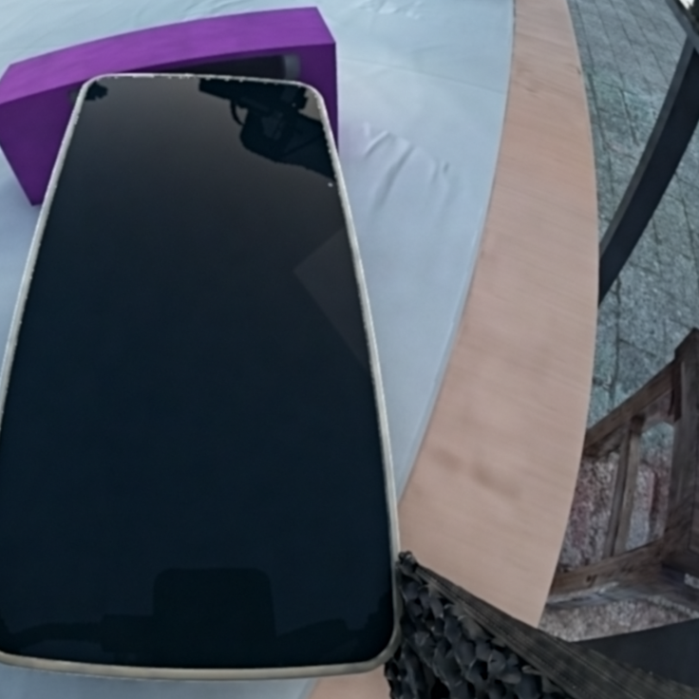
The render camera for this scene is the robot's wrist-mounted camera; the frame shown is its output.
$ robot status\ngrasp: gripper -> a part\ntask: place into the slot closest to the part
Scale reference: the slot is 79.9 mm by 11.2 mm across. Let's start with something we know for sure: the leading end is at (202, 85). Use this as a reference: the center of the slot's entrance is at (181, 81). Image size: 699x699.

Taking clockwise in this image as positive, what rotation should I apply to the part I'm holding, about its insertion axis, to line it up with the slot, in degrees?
-13°

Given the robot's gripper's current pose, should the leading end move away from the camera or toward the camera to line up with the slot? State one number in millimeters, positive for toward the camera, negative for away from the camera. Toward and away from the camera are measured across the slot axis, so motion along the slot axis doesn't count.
-9.8

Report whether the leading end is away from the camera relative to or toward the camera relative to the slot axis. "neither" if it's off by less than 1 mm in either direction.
toward

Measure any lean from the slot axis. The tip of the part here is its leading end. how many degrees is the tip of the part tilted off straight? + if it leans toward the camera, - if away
+4°

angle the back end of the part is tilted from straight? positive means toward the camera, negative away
-4°
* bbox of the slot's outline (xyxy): [79, 55, 287, 112]
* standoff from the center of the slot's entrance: 22.1 mm
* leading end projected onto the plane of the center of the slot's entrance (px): (202, 60)
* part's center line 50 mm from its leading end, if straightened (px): (200, 168)
